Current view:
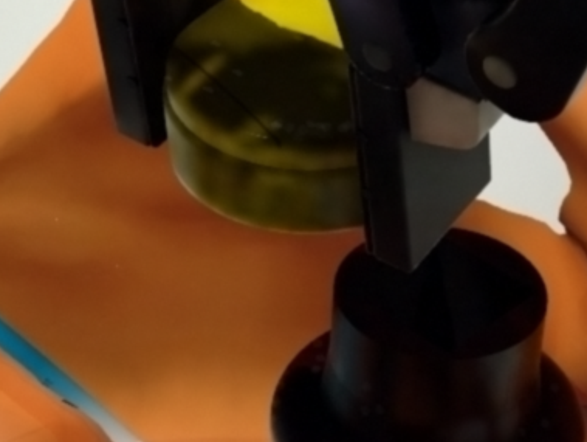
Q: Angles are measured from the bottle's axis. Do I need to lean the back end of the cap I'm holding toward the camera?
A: No.

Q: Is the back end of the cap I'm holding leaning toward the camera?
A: Yes.

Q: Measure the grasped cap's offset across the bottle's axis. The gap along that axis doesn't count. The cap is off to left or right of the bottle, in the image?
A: Left

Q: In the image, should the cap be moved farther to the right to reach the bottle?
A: Yes

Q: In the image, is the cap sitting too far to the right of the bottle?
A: No

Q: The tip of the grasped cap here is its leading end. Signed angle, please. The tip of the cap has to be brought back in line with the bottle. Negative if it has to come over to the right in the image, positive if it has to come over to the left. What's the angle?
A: 2°

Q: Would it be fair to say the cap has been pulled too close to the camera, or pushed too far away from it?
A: pulled

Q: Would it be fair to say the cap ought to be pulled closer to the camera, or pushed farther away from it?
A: pushed

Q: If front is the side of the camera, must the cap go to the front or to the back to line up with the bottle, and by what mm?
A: To the back, 7 mm.
